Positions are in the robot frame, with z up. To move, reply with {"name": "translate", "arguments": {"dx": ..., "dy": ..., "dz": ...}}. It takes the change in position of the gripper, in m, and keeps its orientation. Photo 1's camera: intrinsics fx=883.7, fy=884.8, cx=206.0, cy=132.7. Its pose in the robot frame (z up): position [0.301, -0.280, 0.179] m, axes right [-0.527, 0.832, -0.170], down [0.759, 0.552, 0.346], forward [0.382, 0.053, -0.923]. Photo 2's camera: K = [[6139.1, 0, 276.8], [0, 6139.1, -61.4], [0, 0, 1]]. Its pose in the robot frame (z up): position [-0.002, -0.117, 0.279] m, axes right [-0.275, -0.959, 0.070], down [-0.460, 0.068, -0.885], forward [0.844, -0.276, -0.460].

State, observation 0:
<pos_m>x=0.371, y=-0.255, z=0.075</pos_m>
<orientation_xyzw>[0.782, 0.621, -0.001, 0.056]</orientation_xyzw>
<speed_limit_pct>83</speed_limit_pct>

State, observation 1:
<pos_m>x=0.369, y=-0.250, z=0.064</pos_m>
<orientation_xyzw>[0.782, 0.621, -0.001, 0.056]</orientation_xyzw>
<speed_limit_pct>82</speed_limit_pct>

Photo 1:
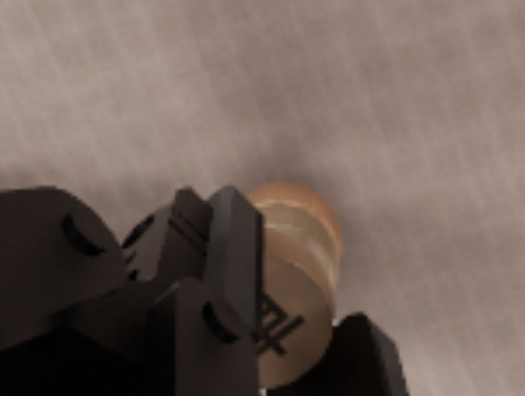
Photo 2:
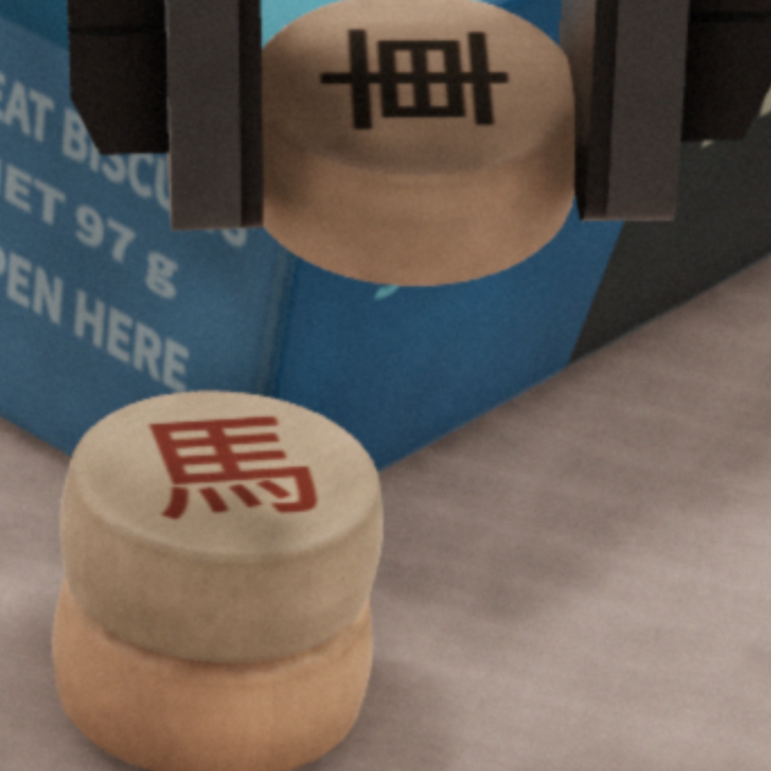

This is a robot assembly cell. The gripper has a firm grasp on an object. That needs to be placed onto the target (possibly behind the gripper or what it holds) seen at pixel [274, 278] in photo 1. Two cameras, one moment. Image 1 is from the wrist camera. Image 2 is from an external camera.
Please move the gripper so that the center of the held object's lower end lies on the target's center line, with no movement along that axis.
{"name": "translate", "arguments": {"dx": 0.012, "dy": 0.009, "dz": 0.000}}
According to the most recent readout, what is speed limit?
82%
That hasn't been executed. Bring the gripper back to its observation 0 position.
{"name": "translate", "arguments": {"dx": 0.002, "dy": -0.005, "dz": 0.011}}
